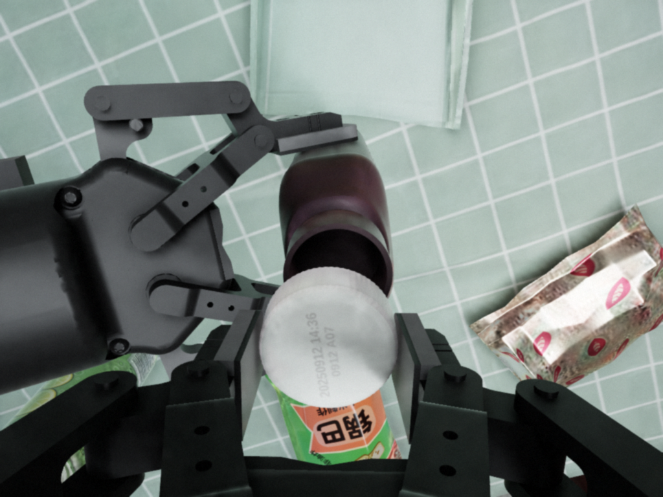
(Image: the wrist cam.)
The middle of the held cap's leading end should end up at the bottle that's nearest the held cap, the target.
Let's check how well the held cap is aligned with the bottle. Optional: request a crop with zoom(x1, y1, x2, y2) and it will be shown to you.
zoom(140, 130, 470, 460)
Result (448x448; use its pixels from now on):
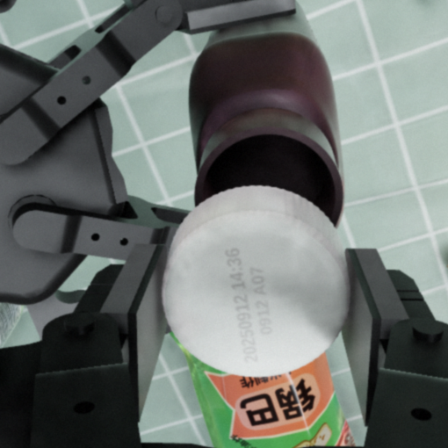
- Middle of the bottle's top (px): (268, 198)
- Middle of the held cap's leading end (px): (257, 265)
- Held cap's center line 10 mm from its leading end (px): (256, 288)
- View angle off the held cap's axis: 29°
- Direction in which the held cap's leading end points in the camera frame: [0.01, -0.35, 0.94]
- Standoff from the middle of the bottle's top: 3 mm
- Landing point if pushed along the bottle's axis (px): (257, 259)
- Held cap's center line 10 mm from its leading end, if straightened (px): (256, 287)
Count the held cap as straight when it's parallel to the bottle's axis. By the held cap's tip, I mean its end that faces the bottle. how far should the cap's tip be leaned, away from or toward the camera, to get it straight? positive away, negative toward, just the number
+2°
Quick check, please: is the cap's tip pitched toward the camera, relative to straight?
Yes
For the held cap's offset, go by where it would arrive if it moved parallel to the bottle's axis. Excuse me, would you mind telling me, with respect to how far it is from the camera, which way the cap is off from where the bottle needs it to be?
Too far from the camera
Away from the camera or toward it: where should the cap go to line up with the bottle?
Toward it
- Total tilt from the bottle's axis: 2°
